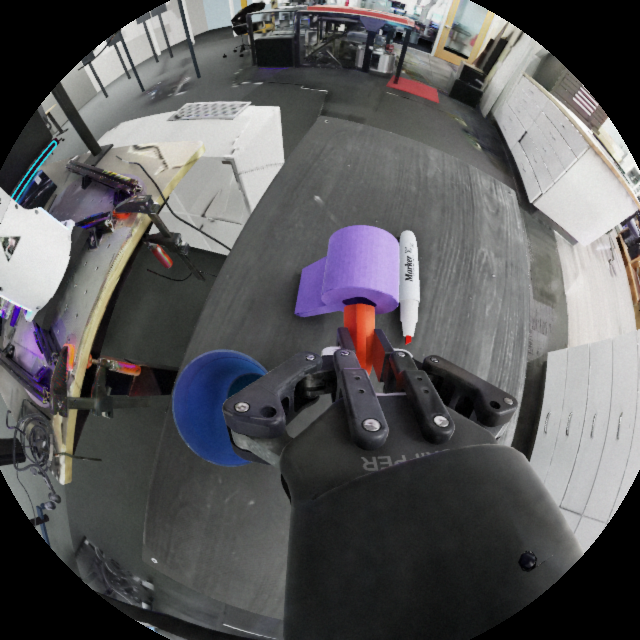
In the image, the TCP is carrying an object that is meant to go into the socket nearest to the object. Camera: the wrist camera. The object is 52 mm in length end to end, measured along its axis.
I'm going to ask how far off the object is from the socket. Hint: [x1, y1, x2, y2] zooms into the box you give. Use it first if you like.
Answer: [300, 260, 420, 380]
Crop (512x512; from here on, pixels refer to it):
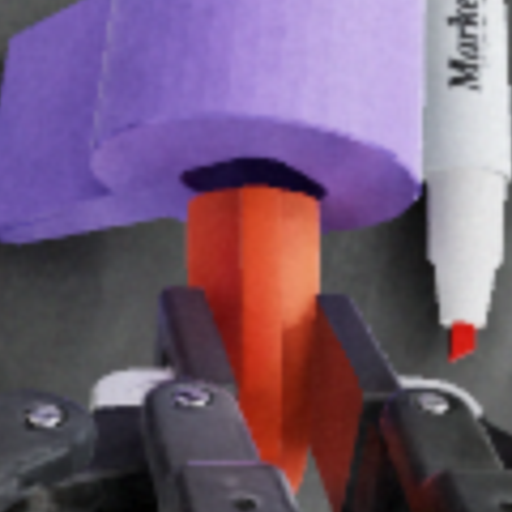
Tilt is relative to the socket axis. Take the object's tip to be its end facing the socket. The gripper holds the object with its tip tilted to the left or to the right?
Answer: The tip is tilted to the left.
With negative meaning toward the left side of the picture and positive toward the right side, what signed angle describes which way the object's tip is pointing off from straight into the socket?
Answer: -6°
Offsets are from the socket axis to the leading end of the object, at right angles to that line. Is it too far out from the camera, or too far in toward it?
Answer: Too far out from the camera, 4.8 mm.
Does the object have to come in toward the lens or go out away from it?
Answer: in
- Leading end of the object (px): [253, 201]
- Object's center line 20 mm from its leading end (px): [253, 315]
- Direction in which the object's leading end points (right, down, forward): [0.04, -0.96, 0.26]
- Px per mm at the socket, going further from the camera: 2.0
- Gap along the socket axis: 1.5 mm
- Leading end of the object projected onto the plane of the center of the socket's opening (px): [253, 193]
